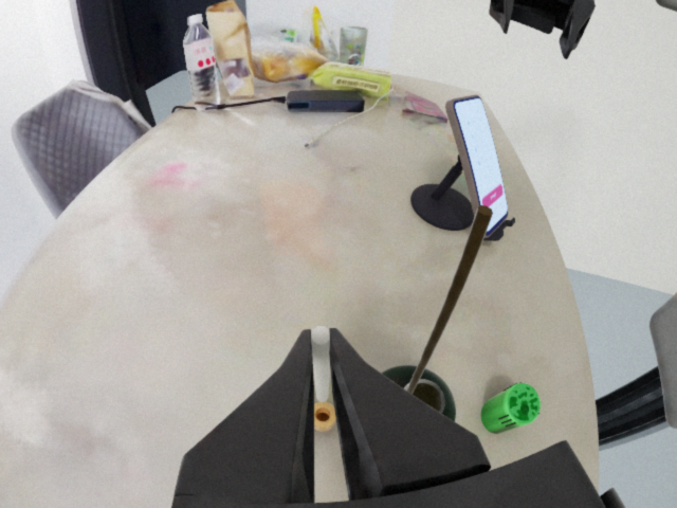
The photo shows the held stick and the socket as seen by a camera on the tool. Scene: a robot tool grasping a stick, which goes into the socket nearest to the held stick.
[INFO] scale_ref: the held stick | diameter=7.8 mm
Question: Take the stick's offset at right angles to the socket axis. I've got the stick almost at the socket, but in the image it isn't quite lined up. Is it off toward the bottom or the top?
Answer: top
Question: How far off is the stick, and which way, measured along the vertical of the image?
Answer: 8.3 mm toward the top
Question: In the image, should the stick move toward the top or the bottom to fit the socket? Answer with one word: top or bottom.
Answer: bottom
